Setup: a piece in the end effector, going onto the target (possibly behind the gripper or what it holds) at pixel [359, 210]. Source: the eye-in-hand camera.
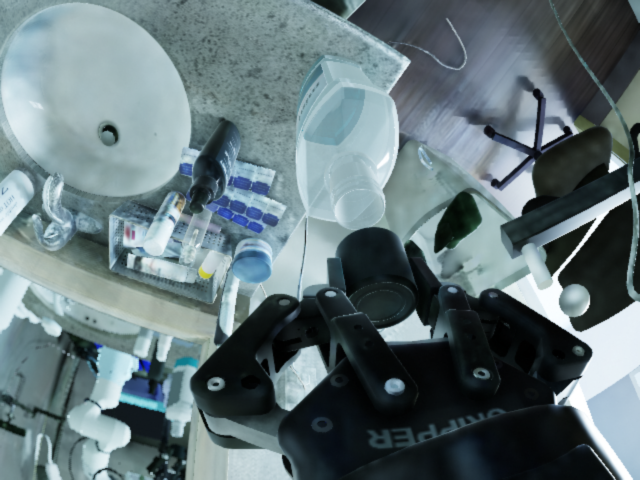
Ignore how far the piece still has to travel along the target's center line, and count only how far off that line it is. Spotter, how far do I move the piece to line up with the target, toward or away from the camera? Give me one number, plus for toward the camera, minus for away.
+10.9 mm
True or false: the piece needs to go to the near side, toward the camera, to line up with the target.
True
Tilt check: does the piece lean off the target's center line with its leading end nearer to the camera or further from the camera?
Further
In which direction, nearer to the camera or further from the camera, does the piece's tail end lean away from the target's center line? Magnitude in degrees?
Nearer, 6°
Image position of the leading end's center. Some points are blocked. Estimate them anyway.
[369, 254]
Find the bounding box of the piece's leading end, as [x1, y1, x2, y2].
[335, 226, 403, 279]
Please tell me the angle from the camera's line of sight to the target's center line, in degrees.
38°
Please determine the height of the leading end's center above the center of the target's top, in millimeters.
30.0 mm
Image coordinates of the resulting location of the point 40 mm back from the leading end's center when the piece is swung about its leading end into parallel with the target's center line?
[382, 310]
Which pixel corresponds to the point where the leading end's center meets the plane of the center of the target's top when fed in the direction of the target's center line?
[361, 222]
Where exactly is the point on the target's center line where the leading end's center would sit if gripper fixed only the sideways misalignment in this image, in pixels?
[367, 241]
